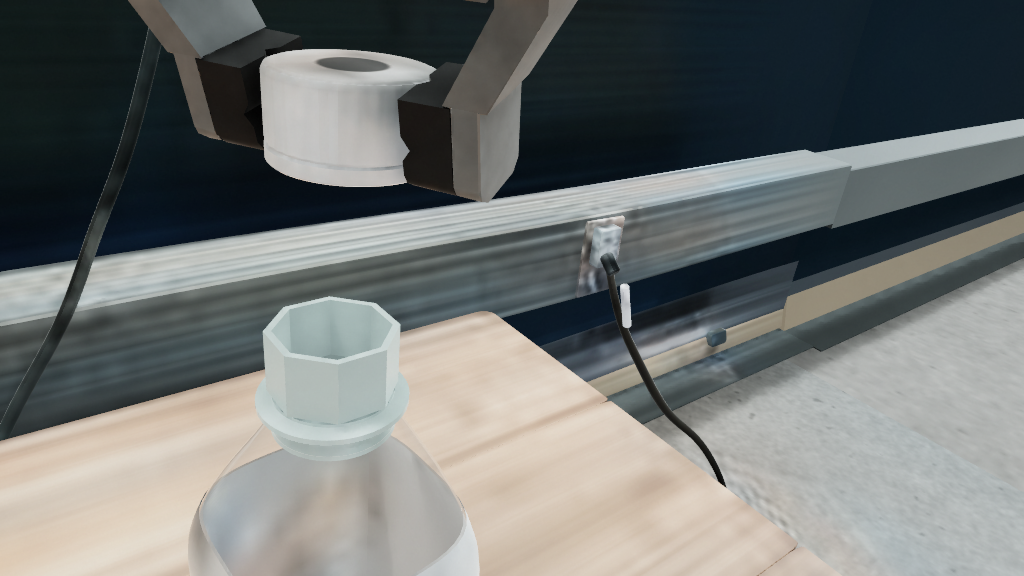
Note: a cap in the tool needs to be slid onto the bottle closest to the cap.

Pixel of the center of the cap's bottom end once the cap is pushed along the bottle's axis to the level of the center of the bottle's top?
(353, 307)
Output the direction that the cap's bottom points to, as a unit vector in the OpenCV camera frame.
[-0.10, 0.89, 0.45]
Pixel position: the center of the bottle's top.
(333, 327)
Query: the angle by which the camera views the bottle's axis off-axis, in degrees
59
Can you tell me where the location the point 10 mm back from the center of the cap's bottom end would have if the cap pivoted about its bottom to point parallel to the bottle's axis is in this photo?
(353, 106)
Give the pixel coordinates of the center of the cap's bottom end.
(353, 159)
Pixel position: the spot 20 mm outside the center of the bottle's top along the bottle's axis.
(332, 234)
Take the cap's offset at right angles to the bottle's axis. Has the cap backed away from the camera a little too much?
Yes
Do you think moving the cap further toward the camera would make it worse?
No
